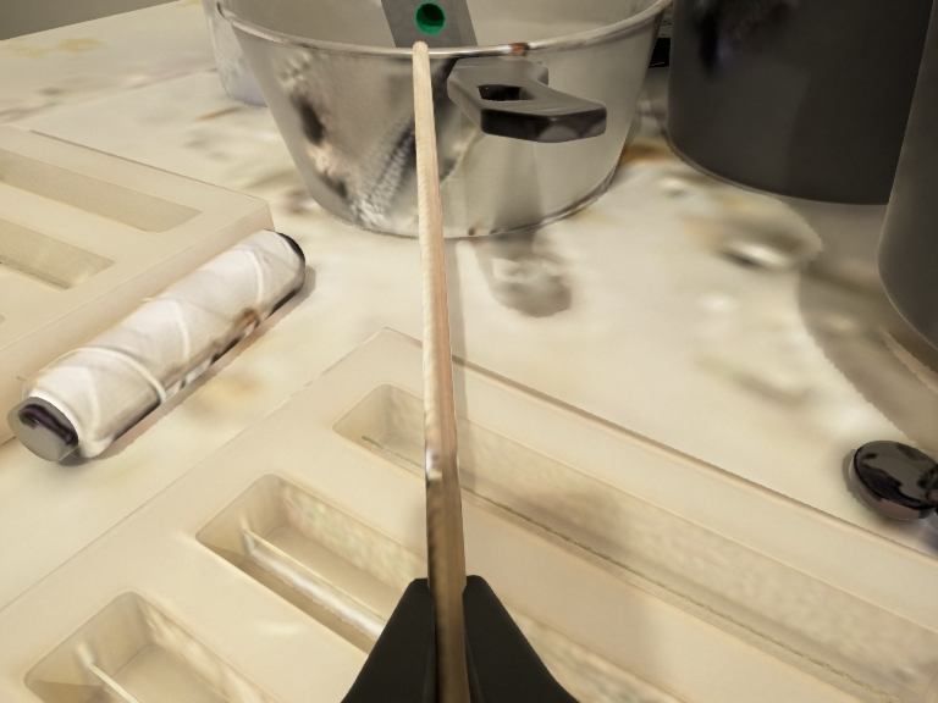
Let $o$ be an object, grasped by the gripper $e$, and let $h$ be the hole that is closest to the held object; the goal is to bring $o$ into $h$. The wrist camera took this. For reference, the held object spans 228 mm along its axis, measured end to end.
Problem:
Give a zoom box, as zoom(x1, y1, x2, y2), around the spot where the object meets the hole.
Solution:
zoom(370, 0, 500, 130)
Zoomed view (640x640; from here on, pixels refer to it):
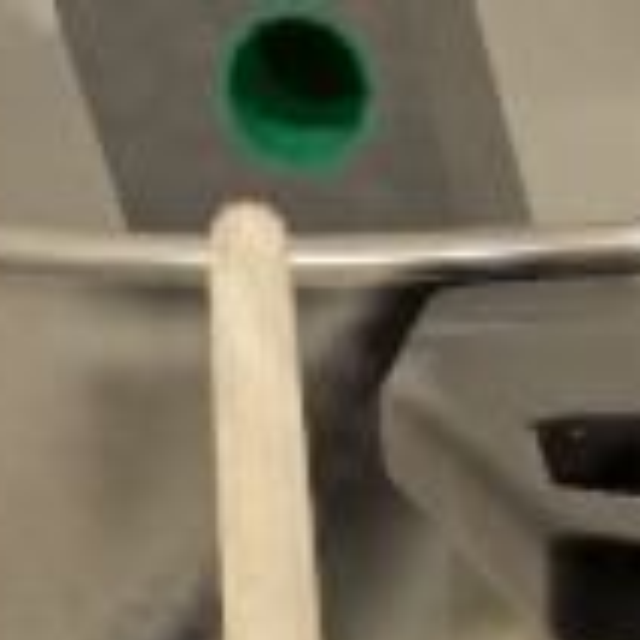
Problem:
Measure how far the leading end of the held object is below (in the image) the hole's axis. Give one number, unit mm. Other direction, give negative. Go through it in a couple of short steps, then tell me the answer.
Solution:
Leading end at (248, 238), hole at (296, 90)
Gap along the axis ≈ 58.2 mm
Pushed straight in, it lands at (340, 23)
Its miss has a component of 67.4 px up in the image
Scale that way ≈ 13.54 px/mm
Offset = 67.4 / 13.54 = 5.0 mm
Answer: -5.0
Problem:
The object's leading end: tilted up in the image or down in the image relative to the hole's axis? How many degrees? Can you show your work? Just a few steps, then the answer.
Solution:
Leading end at (248, 238)
50 mm back along its center line: (263, 562)
If it were straight, that would be at (137, 497)
The difference has a component of 65.5 px down in the image
At about 17.7 px/mm, that's 65.5 / 17.7 = 3.7 mm
Its tail end leans asin(3.7 / 50) = 4° that way, so its leading end points up in the image
Answer: 4° up
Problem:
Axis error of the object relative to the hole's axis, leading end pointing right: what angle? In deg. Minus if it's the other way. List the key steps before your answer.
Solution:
Leading end at (248, 238)
50 mm back along its center line: (263, 562)
If it were straight, that would be at (137, 497)
The difference has a component of 122.1 px right
At about 17.97 px/mm, that's 122.1 / 17.97 = 6.8 mm
Its tail end leans asin(6.8 / 50) = 8° that way, so its leading end points left
Answer: -8
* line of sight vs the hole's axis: 15°
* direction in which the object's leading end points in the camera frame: [-0.06, -0.65, 0.75]
